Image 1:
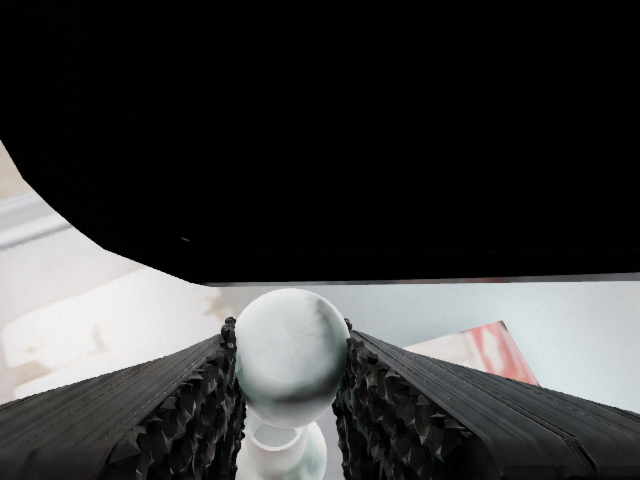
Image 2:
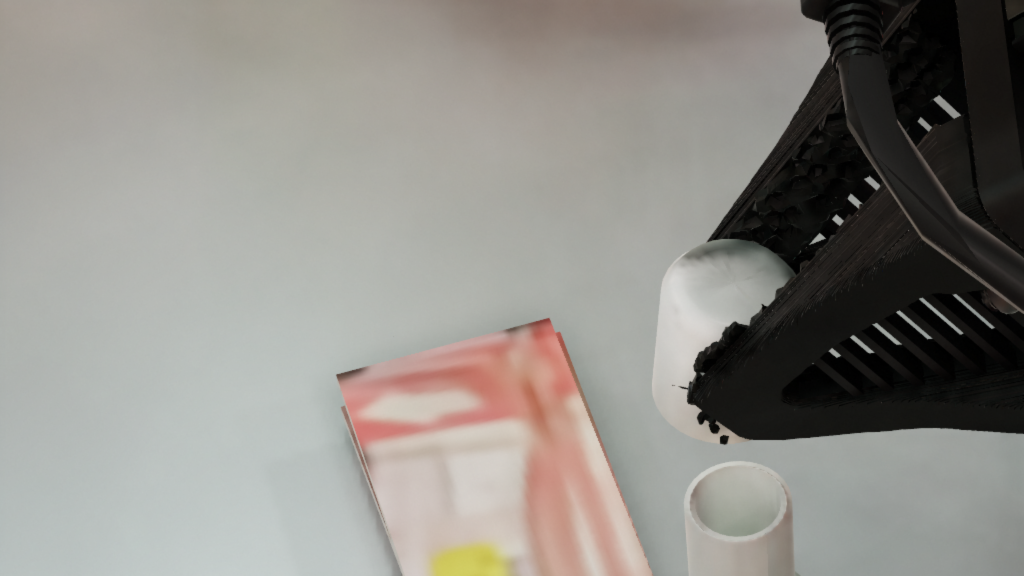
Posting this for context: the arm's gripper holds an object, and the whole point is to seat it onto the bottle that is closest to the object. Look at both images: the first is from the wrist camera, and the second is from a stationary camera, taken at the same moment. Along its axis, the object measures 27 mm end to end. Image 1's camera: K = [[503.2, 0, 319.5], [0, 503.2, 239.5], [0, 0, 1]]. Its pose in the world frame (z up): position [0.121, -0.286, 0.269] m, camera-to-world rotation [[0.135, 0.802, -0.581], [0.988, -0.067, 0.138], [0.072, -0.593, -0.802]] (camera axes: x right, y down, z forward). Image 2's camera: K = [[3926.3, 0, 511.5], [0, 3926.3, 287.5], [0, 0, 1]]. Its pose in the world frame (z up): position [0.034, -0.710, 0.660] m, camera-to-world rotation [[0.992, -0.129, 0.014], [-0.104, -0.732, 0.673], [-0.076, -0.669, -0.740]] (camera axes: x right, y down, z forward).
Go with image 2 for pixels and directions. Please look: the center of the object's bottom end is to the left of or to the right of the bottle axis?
Left
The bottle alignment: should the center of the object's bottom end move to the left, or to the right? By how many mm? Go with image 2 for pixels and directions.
Right, 1.8 mm
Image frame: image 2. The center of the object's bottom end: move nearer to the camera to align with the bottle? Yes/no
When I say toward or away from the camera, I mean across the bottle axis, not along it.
Yes
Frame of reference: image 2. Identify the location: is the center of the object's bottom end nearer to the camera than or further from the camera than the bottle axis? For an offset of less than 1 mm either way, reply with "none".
Further
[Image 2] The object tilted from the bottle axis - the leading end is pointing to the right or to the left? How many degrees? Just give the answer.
Left, 6 degrees
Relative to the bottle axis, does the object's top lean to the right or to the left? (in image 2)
Right
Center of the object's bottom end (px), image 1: (289, 376)
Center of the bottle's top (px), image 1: (275, 418)
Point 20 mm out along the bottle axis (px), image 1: (275, 393)
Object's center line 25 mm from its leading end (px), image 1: (291, 342)
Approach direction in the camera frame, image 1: [-0.07, 0.59, 0.80]
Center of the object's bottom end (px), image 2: (721, 390)
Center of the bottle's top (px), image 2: (738, 503)
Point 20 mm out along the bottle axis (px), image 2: (734, 429)
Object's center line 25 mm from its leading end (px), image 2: (732, 292)
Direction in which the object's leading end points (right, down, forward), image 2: [-0.03, 0.66, 0.75]
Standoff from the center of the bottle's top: 26.5 mm
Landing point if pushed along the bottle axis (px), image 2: (727, 488)
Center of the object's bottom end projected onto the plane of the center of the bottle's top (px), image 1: (287, 412)
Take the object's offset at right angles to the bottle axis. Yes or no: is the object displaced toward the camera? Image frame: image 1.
No
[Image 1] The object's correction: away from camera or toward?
Toward the camera.
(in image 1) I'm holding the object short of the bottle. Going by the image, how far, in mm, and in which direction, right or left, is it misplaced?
3.3 mm, right
